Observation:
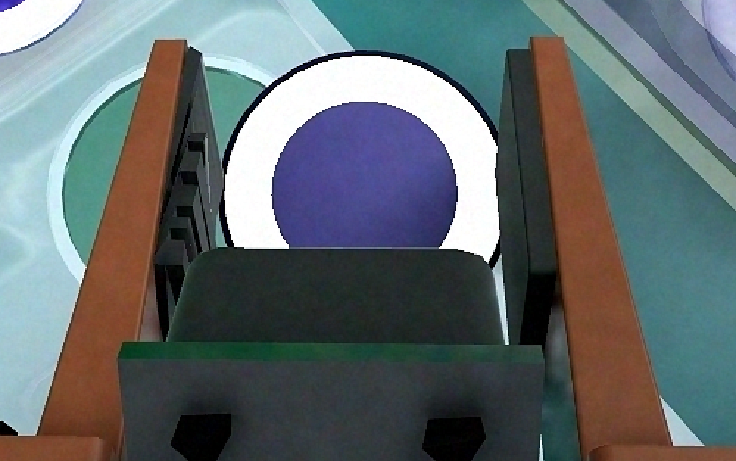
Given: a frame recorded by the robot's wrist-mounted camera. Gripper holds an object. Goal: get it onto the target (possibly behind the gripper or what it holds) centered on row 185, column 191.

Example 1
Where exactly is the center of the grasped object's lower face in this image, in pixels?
(364,194)
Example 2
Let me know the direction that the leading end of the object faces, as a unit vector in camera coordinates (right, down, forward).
[0.07, 0.21, 0.97]
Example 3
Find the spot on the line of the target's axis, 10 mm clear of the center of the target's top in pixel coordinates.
(184,165)
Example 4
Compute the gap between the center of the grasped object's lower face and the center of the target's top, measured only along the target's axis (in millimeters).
14.8 mm
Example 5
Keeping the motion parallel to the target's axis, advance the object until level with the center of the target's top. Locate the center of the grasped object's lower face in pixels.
(361,221)
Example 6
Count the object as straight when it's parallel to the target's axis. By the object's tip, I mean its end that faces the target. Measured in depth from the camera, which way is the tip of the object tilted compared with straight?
Away from the camera
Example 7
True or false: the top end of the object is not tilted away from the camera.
True
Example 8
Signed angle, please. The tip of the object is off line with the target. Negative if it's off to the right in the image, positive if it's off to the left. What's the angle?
-3.9°
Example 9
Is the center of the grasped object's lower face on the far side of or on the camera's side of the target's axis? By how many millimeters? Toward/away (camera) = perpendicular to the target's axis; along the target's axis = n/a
Camera's side, 9.8 mm
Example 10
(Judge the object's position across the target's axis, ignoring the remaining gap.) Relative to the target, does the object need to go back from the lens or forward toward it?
Back from the lens, 9.8 mm.
